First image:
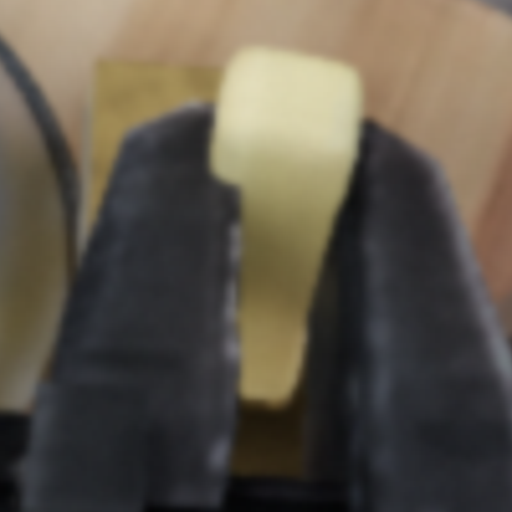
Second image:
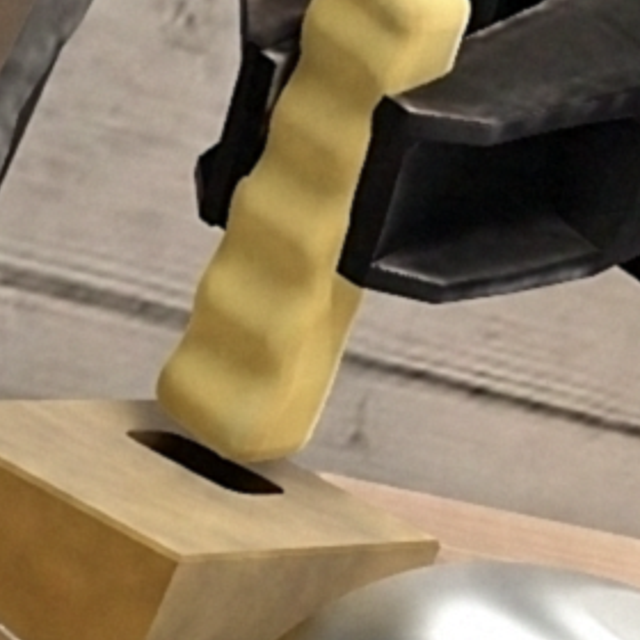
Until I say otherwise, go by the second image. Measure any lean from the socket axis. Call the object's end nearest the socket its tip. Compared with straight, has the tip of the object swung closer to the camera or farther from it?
farther

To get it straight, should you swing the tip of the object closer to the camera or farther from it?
closer

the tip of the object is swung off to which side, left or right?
right

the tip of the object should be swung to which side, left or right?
left

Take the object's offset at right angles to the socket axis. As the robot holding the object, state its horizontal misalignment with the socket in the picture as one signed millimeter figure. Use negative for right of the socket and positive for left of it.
-0.6 mm

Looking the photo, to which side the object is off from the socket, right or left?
Right

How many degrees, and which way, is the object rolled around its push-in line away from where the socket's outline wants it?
10° clockwise.

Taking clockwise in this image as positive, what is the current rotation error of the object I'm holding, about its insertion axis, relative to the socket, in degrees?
+10°

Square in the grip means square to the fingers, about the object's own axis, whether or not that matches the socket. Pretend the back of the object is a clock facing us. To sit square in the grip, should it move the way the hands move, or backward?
It should move backward, 6°.

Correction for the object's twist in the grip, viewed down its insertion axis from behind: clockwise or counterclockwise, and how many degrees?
Counterclockwise 6°

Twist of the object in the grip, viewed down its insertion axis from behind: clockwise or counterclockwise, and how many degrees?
Clockwise 6°
